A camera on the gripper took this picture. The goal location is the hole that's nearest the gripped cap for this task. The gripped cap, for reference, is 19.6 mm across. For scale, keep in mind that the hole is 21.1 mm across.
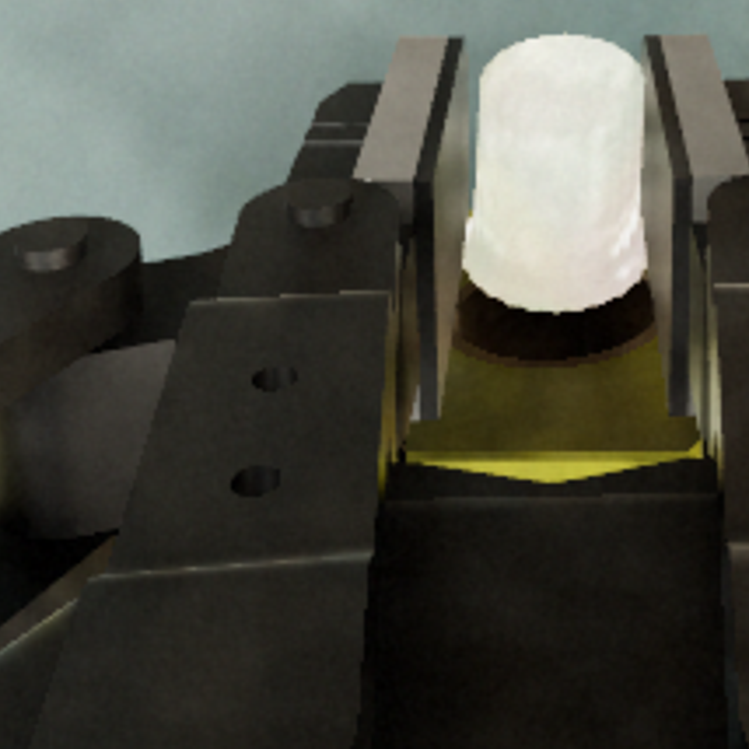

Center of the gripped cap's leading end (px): (555, 258)
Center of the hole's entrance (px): (557, 309)
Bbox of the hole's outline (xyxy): [454, 264, 660, 360]
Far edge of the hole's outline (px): (554, 264)
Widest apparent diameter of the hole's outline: 207 px
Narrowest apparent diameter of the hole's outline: 95 px
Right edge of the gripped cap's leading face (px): (649, 255)
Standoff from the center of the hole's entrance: 4.2 mm
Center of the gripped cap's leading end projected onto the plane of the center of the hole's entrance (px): (558, 295)
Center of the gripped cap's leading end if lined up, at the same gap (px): (555, 271)
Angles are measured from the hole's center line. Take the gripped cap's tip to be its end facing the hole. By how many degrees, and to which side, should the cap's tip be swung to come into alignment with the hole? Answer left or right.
4 degrees, right
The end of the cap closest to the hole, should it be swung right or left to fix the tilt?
It should be swung right.
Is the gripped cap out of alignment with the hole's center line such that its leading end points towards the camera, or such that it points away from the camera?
Away
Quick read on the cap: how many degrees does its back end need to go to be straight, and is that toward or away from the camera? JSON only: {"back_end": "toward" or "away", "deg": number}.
{"back_end": "away", "deg": 11}
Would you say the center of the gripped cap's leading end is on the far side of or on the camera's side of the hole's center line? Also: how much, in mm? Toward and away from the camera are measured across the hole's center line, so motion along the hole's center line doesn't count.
Far side, 3.1 mm
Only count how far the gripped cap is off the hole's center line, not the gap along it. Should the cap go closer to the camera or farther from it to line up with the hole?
Closer
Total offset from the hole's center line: 3.1 mm
